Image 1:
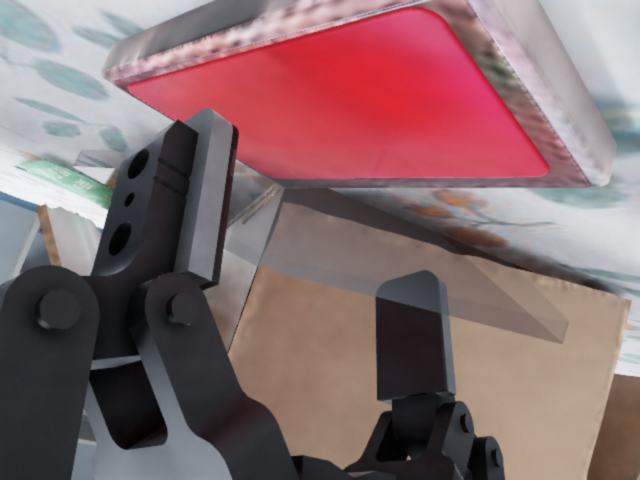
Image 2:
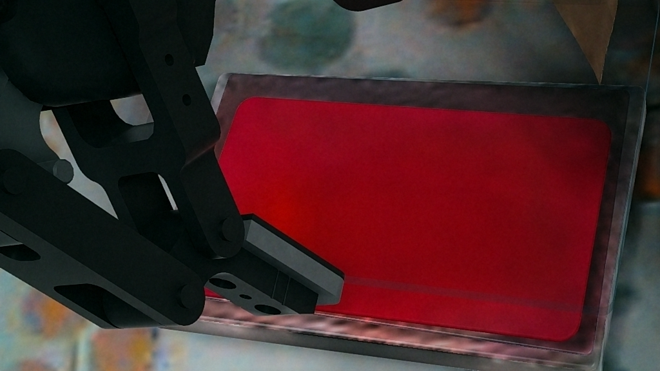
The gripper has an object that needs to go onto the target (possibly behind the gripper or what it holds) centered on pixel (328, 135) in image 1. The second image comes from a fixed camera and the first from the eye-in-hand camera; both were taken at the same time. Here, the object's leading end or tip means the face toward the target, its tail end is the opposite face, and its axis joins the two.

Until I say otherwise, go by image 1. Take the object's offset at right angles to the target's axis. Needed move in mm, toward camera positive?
4.9 mm
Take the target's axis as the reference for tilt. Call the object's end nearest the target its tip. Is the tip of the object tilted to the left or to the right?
The tip is tilted to the right.
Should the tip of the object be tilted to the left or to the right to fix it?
The tip should be tilted to the left.
